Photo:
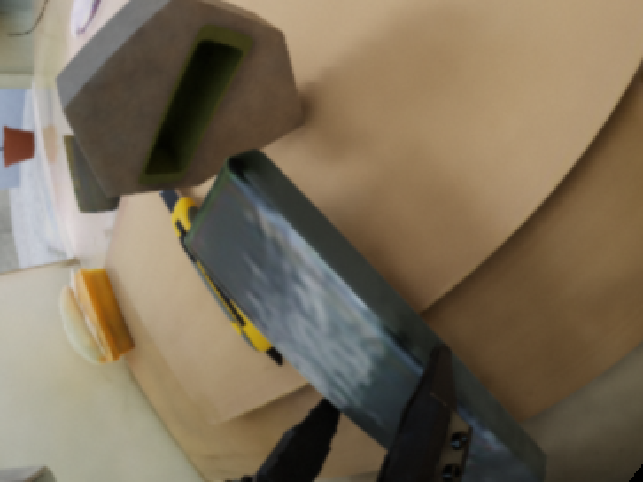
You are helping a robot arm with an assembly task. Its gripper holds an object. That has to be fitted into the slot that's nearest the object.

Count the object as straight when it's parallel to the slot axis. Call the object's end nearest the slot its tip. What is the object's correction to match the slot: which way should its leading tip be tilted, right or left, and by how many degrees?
Right, 5 degrees

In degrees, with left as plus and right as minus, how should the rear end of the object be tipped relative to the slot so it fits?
+5°

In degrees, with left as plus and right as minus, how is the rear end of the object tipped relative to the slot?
-5°

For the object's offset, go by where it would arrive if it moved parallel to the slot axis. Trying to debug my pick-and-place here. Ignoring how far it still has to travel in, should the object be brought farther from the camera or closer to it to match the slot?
Closer

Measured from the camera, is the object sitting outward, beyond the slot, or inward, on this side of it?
Outward

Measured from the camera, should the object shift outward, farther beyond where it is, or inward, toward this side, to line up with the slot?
Inward

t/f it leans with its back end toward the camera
false

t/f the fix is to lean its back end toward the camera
true

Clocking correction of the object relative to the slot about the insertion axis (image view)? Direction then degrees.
CW 6 deg

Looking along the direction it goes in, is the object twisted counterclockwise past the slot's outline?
Yes.
